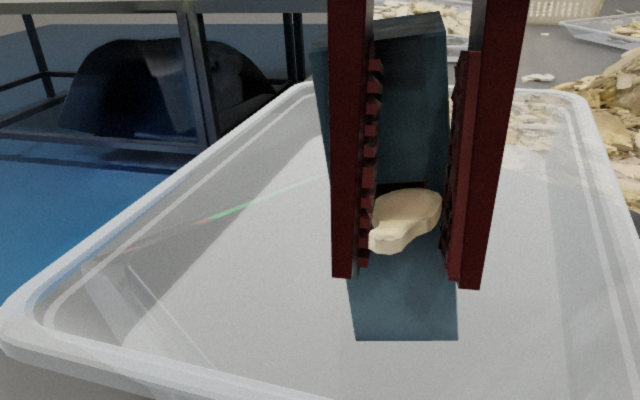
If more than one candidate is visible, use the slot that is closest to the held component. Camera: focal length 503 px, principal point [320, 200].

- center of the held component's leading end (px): [410, 193]
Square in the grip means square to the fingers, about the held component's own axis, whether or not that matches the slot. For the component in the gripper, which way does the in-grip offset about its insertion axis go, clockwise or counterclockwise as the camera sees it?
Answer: counterclockwise
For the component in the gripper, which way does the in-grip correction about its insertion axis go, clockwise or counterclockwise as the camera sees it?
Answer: clockwise
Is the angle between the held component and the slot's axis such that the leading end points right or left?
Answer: right
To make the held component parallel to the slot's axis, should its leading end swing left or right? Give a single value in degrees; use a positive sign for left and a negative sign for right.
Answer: 7
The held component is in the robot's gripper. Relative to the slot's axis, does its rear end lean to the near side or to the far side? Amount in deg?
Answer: near side, 10 deg
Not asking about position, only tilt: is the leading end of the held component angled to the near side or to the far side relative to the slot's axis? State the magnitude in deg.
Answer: far side, 10 deg
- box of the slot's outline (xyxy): [352, 181, 425, 202]
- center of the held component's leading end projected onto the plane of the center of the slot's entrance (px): [410, 188]
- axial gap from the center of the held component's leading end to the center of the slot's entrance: 2 mm
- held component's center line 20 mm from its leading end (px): [399, 220]
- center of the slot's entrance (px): [388, 192]
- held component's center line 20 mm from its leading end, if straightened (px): [410, 237]
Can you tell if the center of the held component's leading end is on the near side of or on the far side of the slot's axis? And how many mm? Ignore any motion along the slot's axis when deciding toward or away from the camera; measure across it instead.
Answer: near side, 1 mm
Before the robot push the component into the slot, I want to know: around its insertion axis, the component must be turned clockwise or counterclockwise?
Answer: Clockwise
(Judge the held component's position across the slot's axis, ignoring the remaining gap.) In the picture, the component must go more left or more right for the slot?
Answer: More left
